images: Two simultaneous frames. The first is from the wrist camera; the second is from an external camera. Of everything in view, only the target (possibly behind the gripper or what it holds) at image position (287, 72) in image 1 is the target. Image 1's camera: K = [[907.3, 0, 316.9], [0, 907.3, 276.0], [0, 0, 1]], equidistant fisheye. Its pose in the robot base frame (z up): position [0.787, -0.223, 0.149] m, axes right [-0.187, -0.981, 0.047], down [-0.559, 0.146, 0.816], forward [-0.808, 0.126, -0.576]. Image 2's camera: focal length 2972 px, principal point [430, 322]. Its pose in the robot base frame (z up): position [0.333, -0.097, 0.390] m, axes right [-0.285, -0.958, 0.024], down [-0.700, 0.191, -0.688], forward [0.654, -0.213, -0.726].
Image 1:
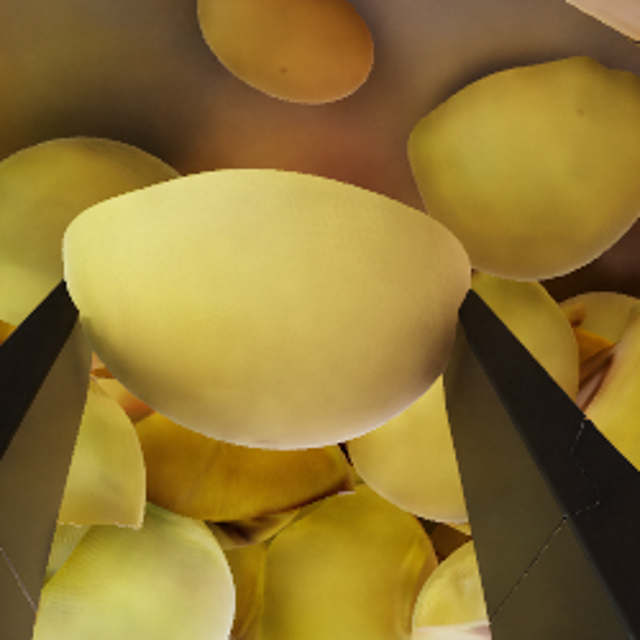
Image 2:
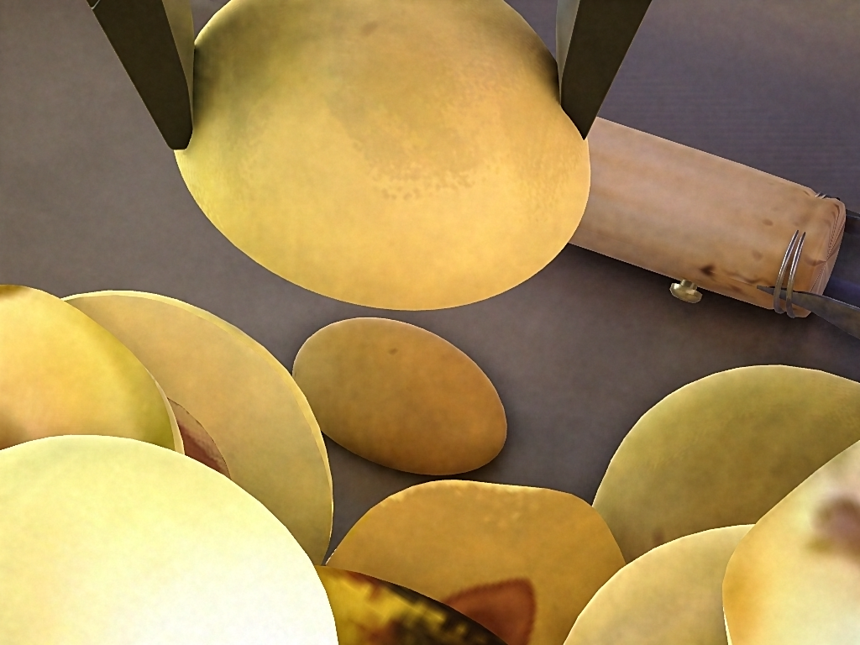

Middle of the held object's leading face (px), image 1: [272, 270]
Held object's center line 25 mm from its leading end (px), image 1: [273, 416]
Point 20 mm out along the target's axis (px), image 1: [289, 144]
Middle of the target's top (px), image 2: [397, 355]
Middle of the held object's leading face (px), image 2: [379, 148]
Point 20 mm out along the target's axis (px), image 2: [399, 274]
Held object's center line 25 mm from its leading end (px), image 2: [380, 53]
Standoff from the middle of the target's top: 48.8 mm
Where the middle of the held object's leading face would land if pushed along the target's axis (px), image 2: [376, 354]
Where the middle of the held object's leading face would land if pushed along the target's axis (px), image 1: [268, 72]
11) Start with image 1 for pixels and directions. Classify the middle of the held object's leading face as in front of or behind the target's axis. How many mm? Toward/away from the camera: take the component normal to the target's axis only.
In front, 0.3 mm
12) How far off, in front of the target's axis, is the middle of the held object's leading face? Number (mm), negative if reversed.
0.3
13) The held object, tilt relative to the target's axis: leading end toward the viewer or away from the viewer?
Toward
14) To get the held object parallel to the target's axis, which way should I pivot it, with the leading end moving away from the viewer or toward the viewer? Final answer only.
Away
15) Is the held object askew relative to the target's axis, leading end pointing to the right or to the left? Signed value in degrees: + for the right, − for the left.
1
